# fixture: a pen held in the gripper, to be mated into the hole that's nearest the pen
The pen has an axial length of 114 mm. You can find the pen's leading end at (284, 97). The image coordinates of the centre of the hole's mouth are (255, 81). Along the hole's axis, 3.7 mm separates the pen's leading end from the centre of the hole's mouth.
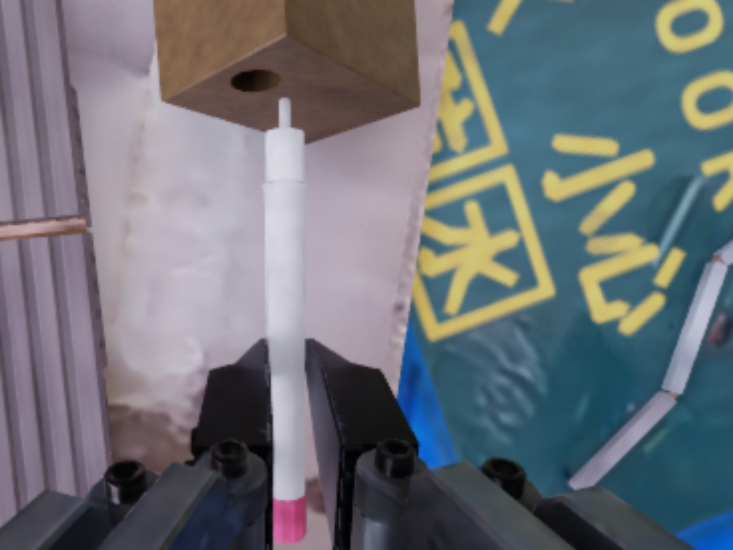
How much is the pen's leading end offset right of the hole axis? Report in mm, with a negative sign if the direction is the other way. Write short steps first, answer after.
Leading end at (284, 97), hole at (255, 81)
Gap along the axis ≈ 3.7 mm
Pushed straight in, it lands at (283, 82)
Its miss has a component of 27.7 px right
Scale that way ≈ 4.08 px/mm
Offset = 27.7 / 4.08 = 6.8 mm
Answer: 6.8

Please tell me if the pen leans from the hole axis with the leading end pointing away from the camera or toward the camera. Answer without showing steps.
Toward

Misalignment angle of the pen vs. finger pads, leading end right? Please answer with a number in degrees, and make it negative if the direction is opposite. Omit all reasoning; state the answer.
-1
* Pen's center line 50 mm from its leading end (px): (285, 299)
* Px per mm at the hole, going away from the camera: 1.8
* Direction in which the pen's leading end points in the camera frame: [-0.01, -0.99, -0.12]
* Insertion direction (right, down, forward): [-0.07, -1.00, -0.04]
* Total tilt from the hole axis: 6°
